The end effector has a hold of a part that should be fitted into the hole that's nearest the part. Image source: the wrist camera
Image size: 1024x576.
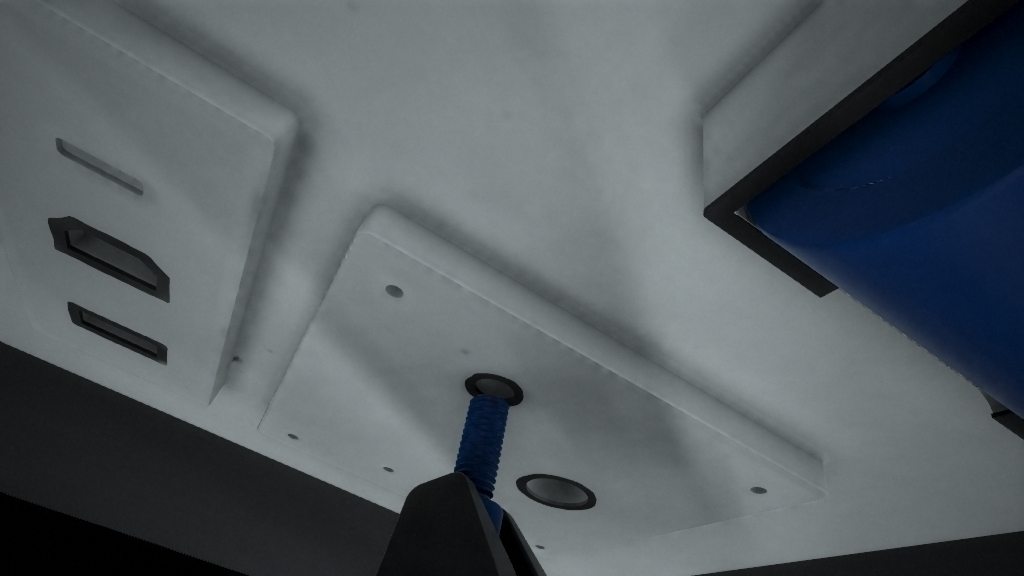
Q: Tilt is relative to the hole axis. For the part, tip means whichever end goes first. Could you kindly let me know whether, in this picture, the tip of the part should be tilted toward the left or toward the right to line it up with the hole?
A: The tip should be tilted toward the right.
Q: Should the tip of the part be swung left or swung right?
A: It should be swung right.
